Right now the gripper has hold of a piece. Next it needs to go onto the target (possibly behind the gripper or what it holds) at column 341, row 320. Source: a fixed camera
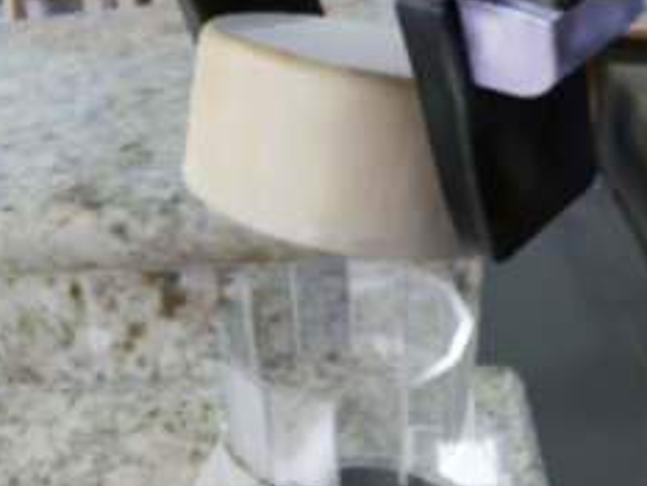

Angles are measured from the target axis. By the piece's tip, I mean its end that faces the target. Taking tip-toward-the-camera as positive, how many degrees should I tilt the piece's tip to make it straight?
-7 degrees
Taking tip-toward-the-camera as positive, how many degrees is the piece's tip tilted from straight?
7 degrees
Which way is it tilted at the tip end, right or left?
left
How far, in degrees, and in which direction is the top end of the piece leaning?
12° to the right
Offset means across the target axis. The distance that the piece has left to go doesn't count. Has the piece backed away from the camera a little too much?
No
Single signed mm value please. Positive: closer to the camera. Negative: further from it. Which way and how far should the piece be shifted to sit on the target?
-2
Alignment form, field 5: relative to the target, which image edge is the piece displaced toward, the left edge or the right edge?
Right edge
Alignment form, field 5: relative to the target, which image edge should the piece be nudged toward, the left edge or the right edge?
Left edge
